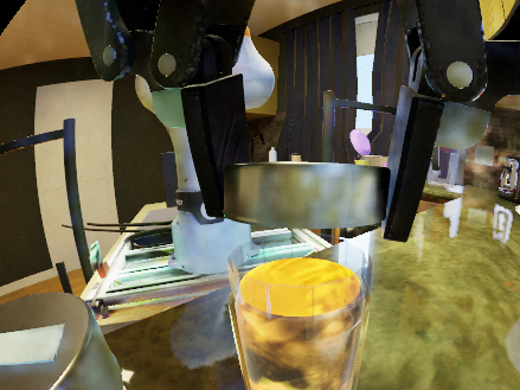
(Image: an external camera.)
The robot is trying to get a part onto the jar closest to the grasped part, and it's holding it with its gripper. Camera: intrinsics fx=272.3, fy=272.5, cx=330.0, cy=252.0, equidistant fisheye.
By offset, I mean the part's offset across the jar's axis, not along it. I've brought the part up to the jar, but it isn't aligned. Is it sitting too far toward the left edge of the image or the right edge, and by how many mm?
The right edge, 1.6 mm

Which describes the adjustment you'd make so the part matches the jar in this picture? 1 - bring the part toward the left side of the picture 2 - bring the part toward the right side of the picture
1

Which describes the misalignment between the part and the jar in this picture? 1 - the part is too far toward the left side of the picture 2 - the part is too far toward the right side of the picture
2

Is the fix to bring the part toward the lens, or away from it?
Toward the lens, 4.4 mm.

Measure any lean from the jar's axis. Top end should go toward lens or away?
toward

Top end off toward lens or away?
away
